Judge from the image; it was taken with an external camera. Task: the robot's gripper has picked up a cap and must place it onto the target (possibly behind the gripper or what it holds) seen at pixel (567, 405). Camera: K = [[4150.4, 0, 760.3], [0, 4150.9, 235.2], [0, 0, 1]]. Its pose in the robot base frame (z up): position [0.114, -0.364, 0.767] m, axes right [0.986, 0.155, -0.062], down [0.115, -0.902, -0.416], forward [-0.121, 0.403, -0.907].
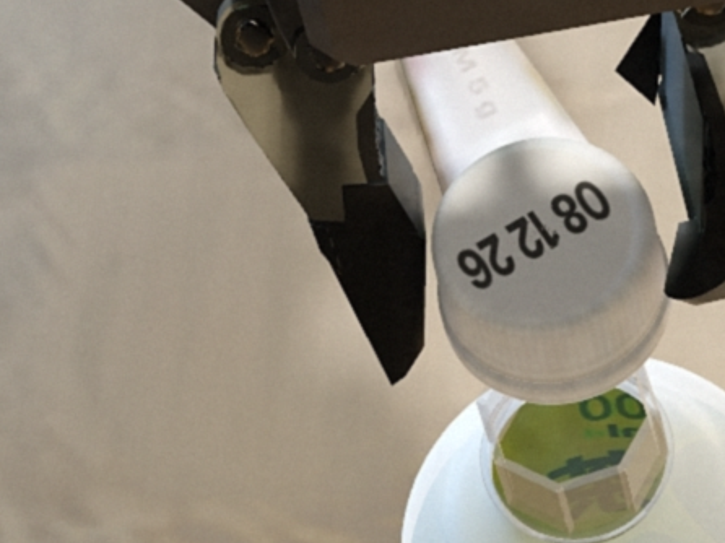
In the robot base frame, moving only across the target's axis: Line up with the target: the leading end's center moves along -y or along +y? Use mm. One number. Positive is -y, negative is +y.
3.1
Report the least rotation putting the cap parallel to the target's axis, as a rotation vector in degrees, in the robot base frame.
[4, 0, 0]
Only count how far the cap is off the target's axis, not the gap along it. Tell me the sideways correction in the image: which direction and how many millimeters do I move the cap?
Left, 2.4 mm
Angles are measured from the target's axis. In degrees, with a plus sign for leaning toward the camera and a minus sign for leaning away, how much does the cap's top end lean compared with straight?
-4°
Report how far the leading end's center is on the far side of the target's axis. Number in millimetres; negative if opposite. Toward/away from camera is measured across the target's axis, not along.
2.3
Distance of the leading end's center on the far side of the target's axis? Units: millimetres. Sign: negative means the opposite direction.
2.3
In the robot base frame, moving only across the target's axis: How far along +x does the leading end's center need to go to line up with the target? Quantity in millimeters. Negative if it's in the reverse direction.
-1.3
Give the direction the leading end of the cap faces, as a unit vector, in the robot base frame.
[0.01, -0.07, -1.00]
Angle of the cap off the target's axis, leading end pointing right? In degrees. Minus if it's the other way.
-1
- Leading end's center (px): (557, 303)
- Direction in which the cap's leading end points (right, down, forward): [0.06, 0.48, 0.88]
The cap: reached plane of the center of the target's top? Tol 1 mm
No
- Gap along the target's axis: 30.3 mm
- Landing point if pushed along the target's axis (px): (579, 386)
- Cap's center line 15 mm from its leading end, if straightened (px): (545, 258)
